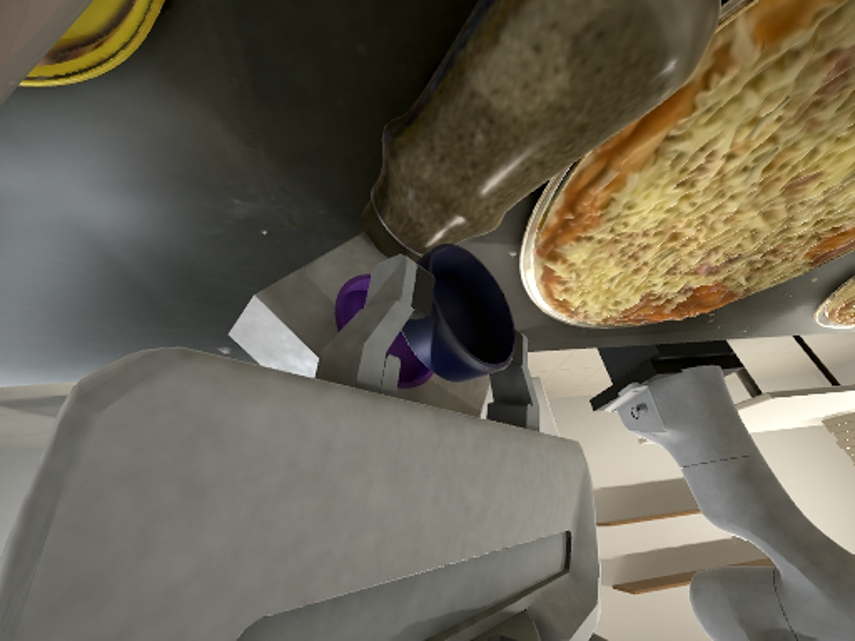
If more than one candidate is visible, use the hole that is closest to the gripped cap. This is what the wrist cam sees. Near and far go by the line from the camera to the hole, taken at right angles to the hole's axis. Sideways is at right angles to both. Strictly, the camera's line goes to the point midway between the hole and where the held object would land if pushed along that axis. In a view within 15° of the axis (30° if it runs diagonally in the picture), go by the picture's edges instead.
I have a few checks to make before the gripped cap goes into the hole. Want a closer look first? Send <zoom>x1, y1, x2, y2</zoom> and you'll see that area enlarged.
<zoom>290, 200, 560, 470</zoom>
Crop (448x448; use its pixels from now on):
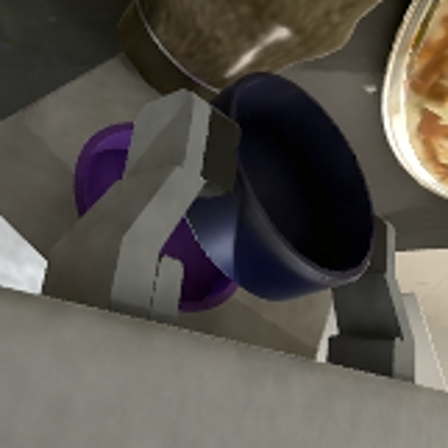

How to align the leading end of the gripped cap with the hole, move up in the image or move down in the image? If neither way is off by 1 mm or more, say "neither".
Up

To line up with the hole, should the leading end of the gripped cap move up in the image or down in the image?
Up

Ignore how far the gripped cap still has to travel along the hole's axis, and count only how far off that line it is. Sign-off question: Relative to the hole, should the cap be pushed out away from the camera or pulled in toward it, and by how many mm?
Out away from the camera, 7.3 mm

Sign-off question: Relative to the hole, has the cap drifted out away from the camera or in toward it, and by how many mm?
In toward the camera, 7.3 mm

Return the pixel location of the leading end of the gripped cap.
(252, 201)

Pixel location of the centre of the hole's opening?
(170, 211)

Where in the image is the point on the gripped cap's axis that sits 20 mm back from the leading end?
(310, 170)

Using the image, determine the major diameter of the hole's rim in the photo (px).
193 px

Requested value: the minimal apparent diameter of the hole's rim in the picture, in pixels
131 px

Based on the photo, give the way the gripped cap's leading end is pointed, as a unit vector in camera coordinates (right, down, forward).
[-0.69, 0.38, 0.61]

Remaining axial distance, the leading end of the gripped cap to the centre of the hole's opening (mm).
32.8 mm

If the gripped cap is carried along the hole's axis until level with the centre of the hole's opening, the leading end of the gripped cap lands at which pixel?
(179, 250)

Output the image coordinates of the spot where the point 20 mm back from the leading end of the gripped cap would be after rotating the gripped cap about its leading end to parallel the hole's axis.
(307, 164)
